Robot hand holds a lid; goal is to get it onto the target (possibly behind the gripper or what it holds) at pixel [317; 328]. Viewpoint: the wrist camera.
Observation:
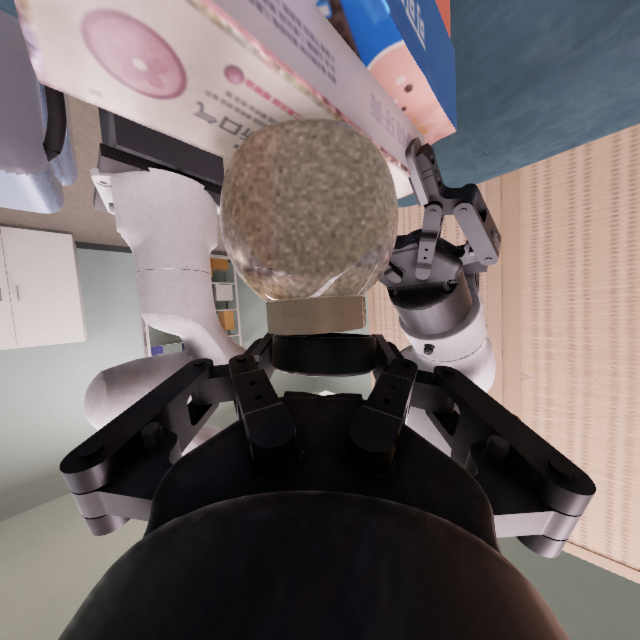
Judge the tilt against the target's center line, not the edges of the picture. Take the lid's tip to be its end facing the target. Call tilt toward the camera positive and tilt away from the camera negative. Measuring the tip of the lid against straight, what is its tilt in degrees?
-5°
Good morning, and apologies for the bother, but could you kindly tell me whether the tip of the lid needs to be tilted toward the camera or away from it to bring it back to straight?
Toward
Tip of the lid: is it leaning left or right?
Right.
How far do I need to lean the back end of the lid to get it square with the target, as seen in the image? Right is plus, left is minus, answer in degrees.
5°
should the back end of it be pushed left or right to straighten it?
right
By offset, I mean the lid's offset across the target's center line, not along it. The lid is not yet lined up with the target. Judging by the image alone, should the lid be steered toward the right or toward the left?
Toward the left
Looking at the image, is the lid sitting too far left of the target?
No
